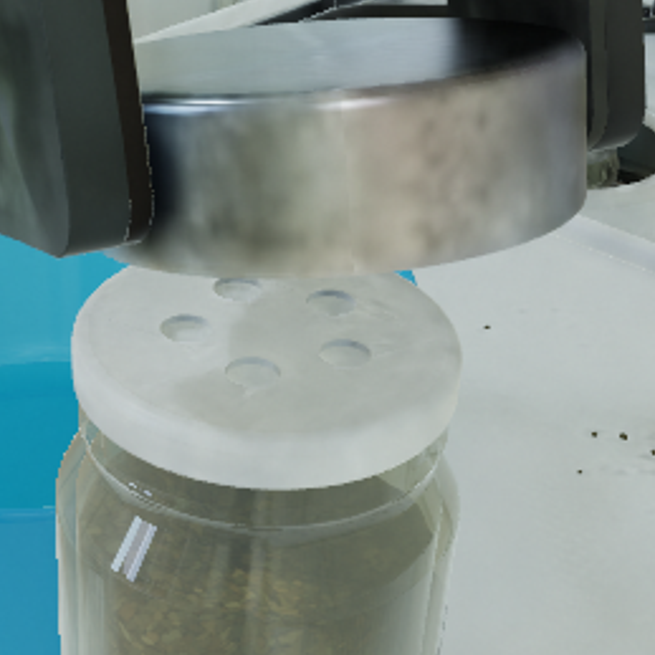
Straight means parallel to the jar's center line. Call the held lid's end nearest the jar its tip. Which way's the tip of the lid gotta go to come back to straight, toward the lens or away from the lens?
Away

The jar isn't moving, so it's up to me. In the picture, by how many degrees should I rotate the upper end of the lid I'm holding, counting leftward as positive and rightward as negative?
-9°

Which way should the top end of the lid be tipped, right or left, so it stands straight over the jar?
It should be tipped right.

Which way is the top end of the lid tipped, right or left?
It's tipped left.

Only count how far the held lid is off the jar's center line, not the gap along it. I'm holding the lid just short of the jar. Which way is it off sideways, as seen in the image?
Right.

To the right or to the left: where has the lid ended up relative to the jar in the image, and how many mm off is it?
To the right, 5.2 mm

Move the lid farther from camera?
Yes

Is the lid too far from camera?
No

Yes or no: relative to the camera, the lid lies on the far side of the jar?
No
